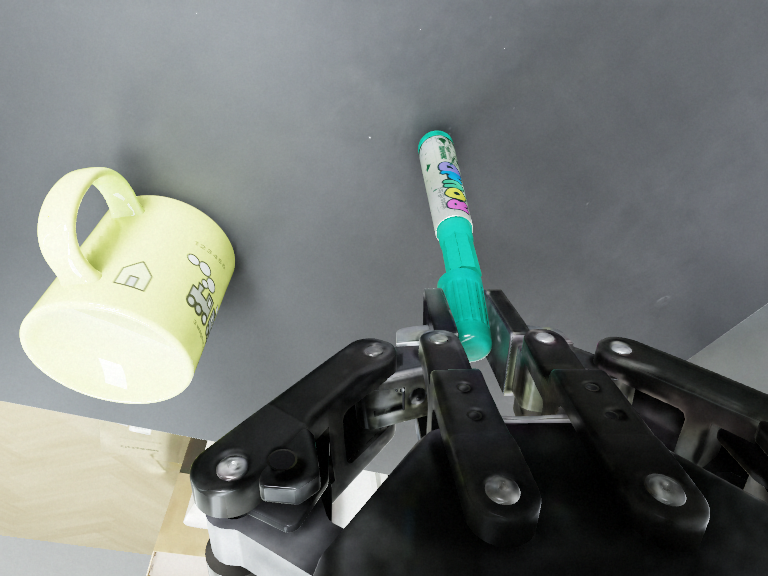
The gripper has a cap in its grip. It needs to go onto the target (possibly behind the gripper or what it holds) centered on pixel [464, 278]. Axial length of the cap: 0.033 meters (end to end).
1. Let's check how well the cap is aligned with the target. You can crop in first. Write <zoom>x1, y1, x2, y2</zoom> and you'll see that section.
<zoom>380, 240, 530, 390</zoom>
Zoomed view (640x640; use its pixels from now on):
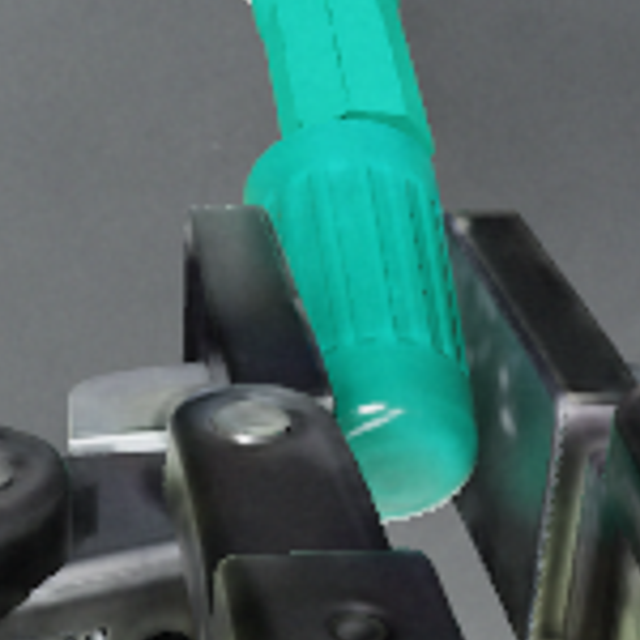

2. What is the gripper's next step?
Shift the cap 0.003 m right and 0.001 m towards the camera. Then guide it straight on.

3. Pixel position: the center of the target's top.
[362, 163]

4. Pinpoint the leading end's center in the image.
[337, 190]

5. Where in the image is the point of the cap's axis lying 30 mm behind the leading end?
[381, 448]

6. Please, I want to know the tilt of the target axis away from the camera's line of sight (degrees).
42°

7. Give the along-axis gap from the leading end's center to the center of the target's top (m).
0.001 m

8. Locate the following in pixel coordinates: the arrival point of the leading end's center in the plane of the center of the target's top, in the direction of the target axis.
[335, 181]

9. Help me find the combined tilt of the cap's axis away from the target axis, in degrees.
2°
